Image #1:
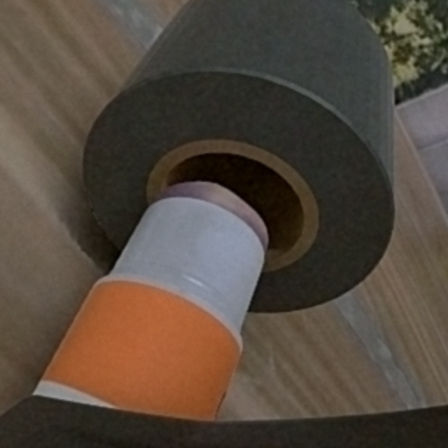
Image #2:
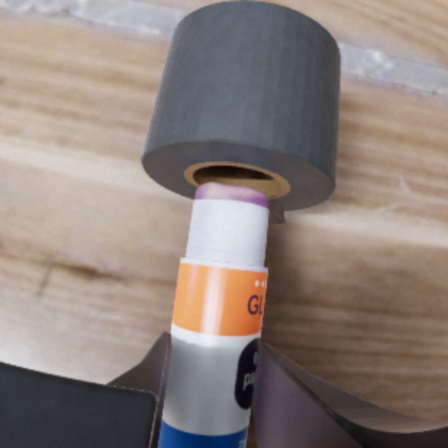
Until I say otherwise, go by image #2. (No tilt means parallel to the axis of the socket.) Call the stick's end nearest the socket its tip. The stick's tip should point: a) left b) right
b
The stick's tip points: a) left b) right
a
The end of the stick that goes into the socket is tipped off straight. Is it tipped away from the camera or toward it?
toward
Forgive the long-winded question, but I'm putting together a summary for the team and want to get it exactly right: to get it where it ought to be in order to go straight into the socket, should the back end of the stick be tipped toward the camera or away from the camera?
Toward
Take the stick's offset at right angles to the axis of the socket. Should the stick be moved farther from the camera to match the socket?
No
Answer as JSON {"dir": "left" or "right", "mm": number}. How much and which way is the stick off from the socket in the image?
{"dir": "left", "mm": 0.9}
